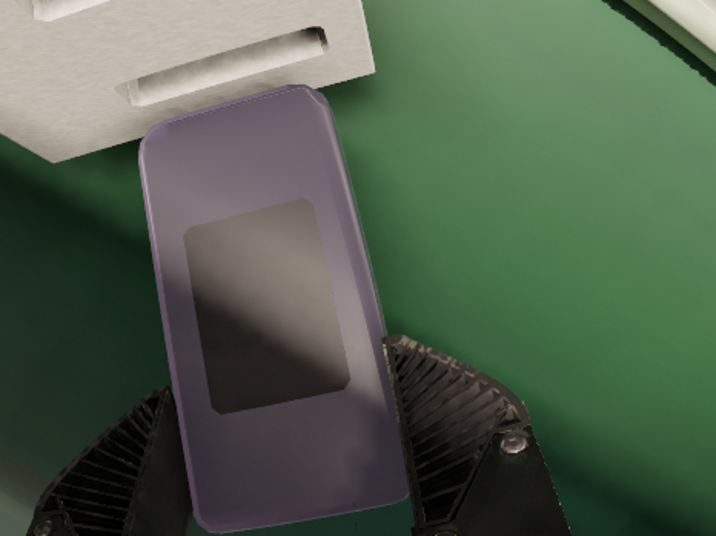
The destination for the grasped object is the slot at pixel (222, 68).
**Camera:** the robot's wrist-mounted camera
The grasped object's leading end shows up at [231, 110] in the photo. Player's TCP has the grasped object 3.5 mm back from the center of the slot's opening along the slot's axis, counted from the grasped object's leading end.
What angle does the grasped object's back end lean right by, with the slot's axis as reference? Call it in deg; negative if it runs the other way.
0
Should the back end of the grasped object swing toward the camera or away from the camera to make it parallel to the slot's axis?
Away
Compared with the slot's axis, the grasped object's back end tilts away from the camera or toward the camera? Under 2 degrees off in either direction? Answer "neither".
Toward
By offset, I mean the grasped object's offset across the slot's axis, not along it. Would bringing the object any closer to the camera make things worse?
No
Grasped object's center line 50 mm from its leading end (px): [265, 284]
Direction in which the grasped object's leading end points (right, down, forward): [-0.16, -0.93, 0.34]
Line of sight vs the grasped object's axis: 63 degrees
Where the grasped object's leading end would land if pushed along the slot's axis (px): [228, 99]
